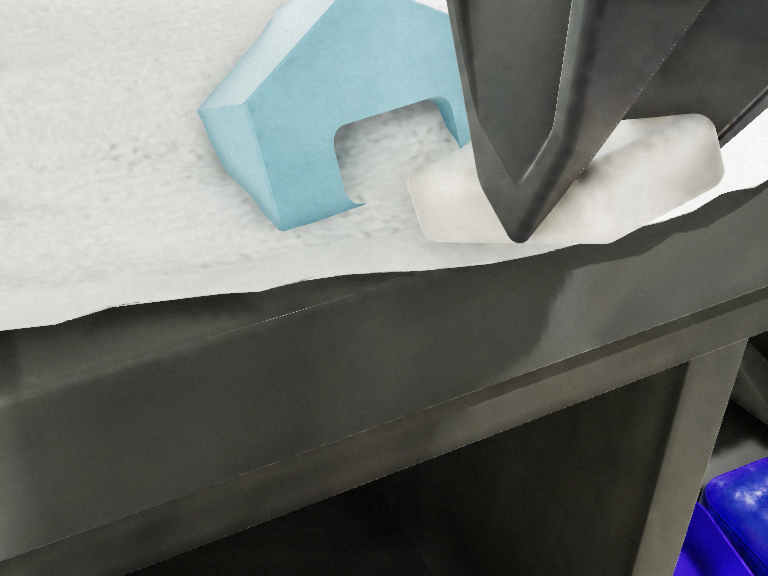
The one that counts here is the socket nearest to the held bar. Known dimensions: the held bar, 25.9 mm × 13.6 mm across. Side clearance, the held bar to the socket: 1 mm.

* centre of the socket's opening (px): (399, 149)
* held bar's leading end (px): (465, 183)
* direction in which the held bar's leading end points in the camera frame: [-0.49, -0.07, 0.87]
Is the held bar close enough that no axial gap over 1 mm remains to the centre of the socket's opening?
no
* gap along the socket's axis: 2.17 cm
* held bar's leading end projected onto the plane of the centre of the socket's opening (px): (404, 181)
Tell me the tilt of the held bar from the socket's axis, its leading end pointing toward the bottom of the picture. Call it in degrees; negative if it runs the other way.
2
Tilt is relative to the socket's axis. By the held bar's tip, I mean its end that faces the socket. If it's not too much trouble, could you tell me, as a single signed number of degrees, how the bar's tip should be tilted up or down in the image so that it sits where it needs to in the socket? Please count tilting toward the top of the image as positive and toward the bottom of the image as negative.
+2°
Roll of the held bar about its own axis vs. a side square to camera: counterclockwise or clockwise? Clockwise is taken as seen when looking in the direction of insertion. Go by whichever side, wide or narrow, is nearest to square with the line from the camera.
counterclockwise
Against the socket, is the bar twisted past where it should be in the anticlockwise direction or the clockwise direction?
anticlockwise
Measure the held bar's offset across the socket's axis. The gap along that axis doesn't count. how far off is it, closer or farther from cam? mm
farther, 1.1 mm
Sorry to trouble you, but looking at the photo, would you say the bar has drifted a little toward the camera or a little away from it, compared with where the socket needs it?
away
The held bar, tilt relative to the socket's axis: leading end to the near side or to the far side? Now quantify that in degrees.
1 degree to the near side
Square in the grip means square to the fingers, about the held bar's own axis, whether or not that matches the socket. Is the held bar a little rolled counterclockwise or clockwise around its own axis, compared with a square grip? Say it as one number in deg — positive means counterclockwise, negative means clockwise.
6
